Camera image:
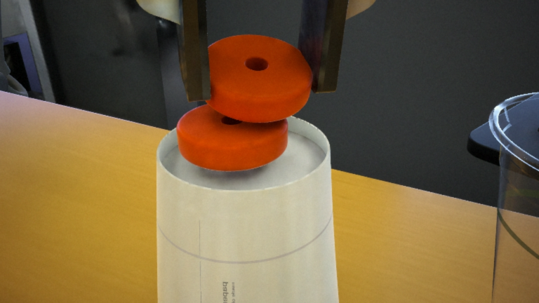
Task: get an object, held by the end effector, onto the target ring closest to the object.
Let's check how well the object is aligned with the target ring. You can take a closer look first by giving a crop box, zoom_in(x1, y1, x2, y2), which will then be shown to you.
zoom_in(120, 0, 410, 290)
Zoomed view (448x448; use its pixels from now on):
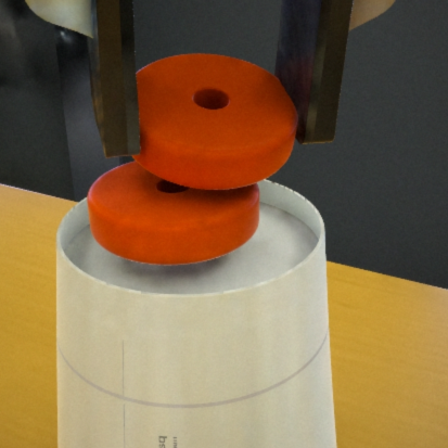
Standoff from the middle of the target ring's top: 9 mm

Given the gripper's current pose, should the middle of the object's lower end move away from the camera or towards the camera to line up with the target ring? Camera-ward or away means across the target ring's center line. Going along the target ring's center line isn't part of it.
Towards

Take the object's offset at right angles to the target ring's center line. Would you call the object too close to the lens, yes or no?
No
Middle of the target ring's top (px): [173, 184]

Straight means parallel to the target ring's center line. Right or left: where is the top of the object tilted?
right

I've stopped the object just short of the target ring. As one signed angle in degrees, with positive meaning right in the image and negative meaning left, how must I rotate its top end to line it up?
-5°

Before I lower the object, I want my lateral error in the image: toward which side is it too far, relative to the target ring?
The right.
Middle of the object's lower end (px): [207, 136]
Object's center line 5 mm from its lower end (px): [209, 117]
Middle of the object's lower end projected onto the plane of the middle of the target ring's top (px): [208, 173]

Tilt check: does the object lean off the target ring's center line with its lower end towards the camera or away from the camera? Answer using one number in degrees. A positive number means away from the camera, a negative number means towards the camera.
17

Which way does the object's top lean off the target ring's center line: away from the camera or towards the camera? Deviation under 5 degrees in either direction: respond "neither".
Towards
